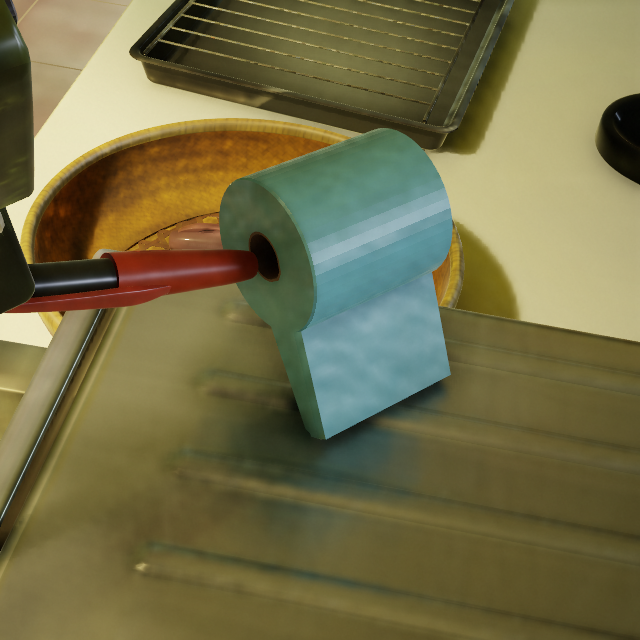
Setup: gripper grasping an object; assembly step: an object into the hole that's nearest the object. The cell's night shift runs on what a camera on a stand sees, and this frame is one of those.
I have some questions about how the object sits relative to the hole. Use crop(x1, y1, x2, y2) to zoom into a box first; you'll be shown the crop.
crop(70, 190, 320, 440)
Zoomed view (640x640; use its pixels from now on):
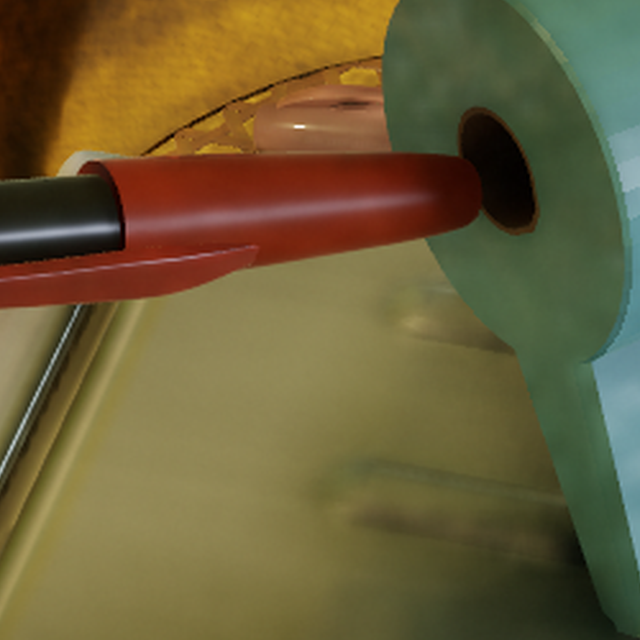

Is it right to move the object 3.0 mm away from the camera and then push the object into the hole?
Not yet. That move goes the wrong way. Swing the object's tail end 15 deg down in the image and 5 deg away from the camera, pivoting on its leading end. Move the object 3.0 mm toward the camera. Then push it straight in.
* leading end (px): x=465, y=191
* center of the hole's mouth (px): x=497, y=173
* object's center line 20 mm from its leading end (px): x=273, y=208
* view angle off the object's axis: 58 deg
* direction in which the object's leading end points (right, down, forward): [0.82, -0.10, 0.57]
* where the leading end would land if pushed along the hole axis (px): x=485, y=183
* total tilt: 15 deg
